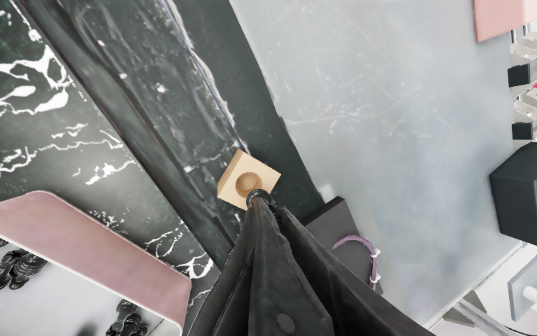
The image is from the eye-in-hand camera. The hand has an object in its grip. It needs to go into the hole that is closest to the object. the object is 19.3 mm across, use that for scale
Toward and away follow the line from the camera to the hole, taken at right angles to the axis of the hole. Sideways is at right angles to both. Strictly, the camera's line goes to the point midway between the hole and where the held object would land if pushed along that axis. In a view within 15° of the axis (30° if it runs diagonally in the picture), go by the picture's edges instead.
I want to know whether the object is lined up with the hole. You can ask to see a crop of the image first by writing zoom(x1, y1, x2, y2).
zoom(200, 140, 300, 240)
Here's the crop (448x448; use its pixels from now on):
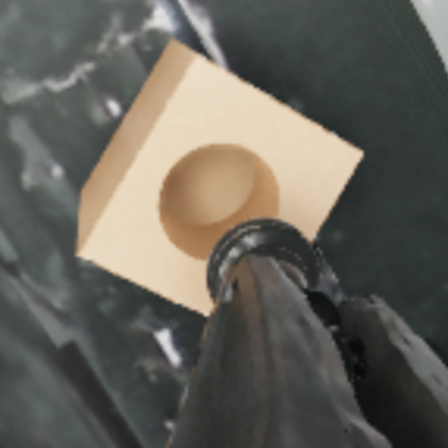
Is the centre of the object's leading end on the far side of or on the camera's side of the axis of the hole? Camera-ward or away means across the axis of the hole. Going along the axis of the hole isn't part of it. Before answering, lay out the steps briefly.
Leading end at [260, 269], hole at [220, 203]
Gap along the axis ≈ 17.7 mm
Pushed straight in, it lands at [241, 238]
Its miss has a component of 40.9 px away from the camera
Scale that way ≈ 4.9 px/mm
Offset = 40.9 / 4.9 = 8.3 mm
So: far side
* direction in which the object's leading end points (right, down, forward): [-0.27, -0.17, 0.95]
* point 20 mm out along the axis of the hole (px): [238, 234]
